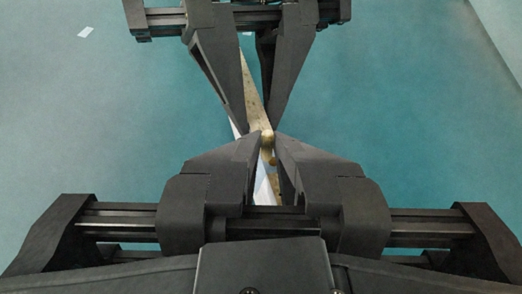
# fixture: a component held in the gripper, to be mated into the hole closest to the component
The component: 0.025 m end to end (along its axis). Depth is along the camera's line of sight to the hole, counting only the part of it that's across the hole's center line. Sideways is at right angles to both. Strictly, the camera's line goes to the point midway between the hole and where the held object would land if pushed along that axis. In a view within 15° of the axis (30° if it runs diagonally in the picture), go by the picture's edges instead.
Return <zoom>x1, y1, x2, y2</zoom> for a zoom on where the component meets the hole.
<zoom>210, 100, 310, 200</zoom>
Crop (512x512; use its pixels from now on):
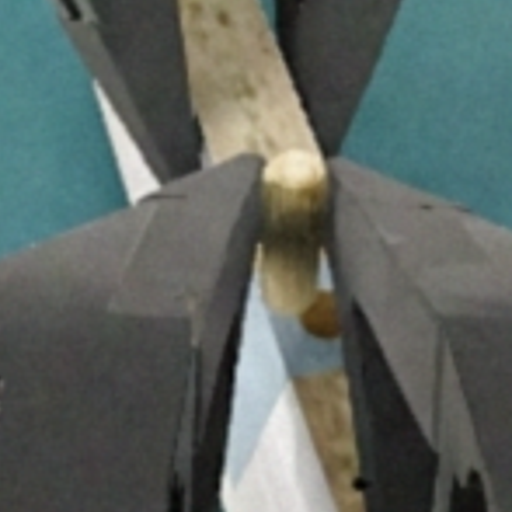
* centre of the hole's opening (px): [324, 314]
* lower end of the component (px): [287, 296]
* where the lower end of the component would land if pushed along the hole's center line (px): [278, 320]
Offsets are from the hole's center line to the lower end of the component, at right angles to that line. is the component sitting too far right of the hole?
no
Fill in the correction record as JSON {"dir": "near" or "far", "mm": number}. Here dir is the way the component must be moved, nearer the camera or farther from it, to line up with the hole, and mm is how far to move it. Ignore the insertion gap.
{"dir": "far", "mm": 3.8}
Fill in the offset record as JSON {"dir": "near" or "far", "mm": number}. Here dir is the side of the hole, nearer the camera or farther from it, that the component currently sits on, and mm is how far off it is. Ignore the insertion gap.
{"dir": "near", "mm": 3.8}
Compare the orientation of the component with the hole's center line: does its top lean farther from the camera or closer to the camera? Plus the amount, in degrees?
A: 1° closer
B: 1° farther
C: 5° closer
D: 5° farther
D
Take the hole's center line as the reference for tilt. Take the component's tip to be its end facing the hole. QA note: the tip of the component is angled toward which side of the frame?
Right
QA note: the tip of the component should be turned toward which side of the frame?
Left
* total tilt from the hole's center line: 12°
